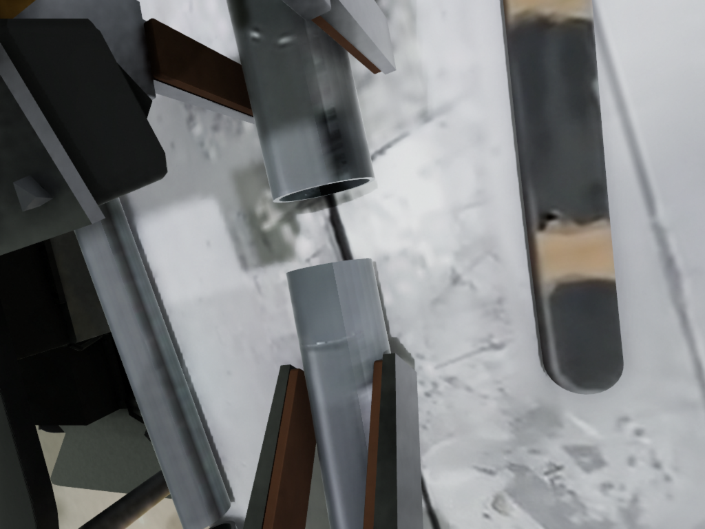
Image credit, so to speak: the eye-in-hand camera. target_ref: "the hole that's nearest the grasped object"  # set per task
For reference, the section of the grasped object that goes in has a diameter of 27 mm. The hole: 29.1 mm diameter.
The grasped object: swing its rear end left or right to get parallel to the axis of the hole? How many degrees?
Right, 4°

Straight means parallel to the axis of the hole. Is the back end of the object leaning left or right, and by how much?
Left, 4°

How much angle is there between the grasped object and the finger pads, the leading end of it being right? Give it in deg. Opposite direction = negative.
0

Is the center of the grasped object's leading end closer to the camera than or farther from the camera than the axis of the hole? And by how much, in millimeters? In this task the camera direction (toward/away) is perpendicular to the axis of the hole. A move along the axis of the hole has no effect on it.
Can't tell exactly from this view: probably between 11 mm closer and 1 mm farther. I'd look again from closer, or from another side.

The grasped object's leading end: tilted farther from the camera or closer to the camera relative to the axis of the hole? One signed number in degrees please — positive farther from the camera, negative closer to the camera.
8

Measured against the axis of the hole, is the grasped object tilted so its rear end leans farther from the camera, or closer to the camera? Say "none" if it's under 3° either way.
Closer
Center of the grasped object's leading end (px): x=329, y=266
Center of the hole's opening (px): x=324, y=189
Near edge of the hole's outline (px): x=323, y=183
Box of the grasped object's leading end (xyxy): [286, 258, 371, 273]
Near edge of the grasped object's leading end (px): x=328, y=262
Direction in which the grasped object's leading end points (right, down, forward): [-0.17, -0.98, 0.07]
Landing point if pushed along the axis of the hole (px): x=311, y=190
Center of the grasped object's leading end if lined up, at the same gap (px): x=341, y=262
